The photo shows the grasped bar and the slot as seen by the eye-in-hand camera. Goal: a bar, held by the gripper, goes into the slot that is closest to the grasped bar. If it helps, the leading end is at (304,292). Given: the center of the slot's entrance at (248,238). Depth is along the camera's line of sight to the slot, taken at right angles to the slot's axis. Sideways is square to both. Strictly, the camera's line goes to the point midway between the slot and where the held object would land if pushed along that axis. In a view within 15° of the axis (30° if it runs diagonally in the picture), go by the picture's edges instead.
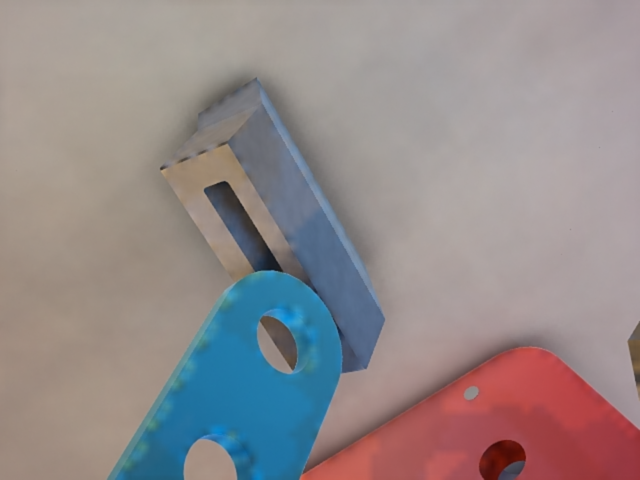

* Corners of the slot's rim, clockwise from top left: (201,188), (226,179), (292,286), (268,292)
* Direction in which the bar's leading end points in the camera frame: [0.33, -0.64, 0.69]
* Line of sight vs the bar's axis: 50°
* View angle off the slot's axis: 42°
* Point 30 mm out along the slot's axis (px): (196,313)
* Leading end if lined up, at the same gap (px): (236,255)
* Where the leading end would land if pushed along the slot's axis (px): (313,274)
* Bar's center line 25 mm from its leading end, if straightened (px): (266,361)
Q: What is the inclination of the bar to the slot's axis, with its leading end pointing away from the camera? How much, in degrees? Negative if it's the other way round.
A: -7
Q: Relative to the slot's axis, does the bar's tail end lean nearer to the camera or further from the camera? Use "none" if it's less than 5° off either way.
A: Further
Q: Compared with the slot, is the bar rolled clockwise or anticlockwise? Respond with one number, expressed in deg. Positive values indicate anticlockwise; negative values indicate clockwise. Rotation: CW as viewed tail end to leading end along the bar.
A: 16
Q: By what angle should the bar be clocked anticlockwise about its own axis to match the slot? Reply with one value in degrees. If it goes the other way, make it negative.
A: -16
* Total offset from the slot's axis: 18.9 mm
